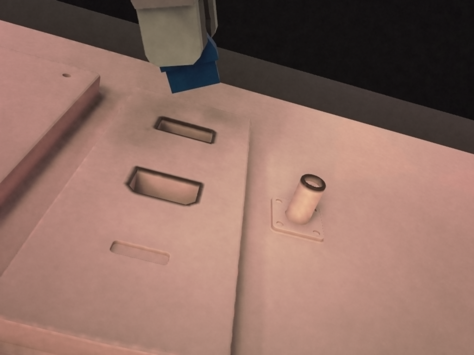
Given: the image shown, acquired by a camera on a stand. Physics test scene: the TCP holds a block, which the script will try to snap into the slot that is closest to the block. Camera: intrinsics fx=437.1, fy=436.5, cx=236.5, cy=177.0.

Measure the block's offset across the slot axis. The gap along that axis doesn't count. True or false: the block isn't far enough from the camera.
False

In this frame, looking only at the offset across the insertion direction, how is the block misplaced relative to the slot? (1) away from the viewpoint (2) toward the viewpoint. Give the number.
1

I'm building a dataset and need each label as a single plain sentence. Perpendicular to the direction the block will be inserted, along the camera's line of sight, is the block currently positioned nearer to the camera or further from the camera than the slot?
It is positioned further from the camera.

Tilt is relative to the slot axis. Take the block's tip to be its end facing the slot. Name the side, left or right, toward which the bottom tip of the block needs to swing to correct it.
left

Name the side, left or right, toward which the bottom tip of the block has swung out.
right

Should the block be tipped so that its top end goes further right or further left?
right

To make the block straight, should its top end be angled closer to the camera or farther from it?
It should be angled closer to the camera.
